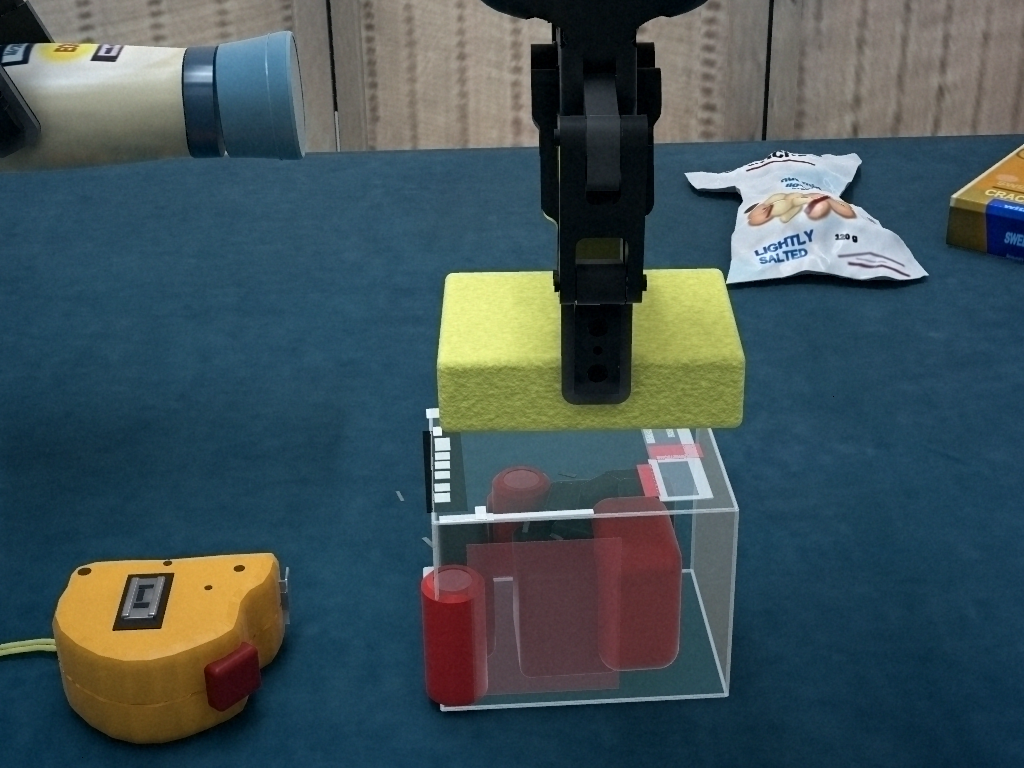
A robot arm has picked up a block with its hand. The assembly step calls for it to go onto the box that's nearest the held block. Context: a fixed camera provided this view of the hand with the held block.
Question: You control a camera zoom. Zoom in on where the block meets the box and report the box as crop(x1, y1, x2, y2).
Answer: crop(290, 120, 830, 660)
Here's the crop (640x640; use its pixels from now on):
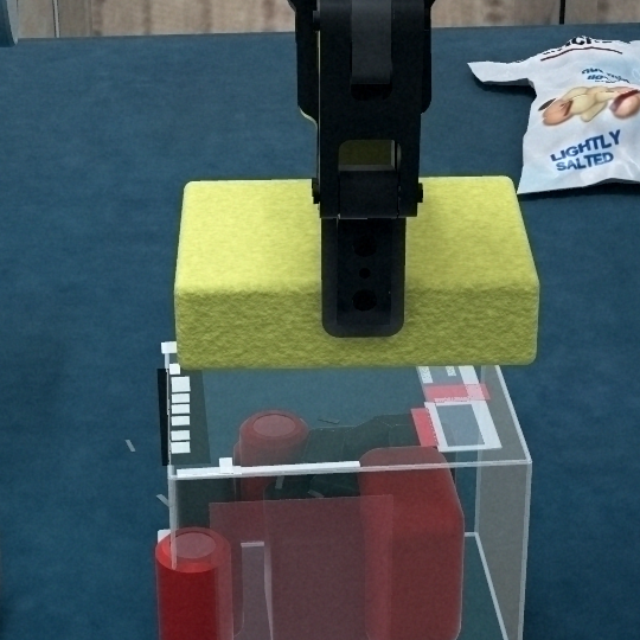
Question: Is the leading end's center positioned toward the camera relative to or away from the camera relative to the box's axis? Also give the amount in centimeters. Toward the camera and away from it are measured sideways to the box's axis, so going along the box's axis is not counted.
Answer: toward, 0.09 cm
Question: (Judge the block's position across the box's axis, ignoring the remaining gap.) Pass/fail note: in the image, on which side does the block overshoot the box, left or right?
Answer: Right
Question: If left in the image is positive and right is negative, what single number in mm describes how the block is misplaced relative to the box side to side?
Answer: -5.3 mm
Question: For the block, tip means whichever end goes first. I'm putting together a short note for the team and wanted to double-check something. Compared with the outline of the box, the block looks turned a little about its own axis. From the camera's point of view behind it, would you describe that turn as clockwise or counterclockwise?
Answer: Clockwise
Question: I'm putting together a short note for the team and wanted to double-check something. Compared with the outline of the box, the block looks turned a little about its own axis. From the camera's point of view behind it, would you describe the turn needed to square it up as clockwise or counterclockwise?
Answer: Counterclockwise
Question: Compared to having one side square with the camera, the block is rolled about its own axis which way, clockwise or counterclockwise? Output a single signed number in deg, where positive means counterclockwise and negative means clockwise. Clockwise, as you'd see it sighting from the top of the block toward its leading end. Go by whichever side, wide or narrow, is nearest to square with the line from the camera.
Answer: +2
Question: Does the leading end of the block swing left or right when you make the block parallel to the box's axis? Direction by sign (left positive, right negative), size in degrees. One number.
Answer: 0
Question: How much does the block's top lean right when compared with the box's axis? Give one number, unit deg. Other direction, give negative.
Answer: 0
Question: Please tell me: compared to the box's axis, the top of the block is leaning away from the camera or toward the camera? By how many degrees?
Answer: toward, 1°
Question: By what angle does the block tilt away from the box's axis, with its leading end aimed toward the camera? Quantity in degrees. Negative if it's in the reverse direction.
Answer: -1
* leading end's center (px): (352, 310)
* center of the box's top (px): (334, 396)
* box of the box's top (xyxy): [156, 326, 534, 477]
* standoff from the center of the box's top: 2.93 cm
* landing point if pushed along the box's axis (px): (351, 398)
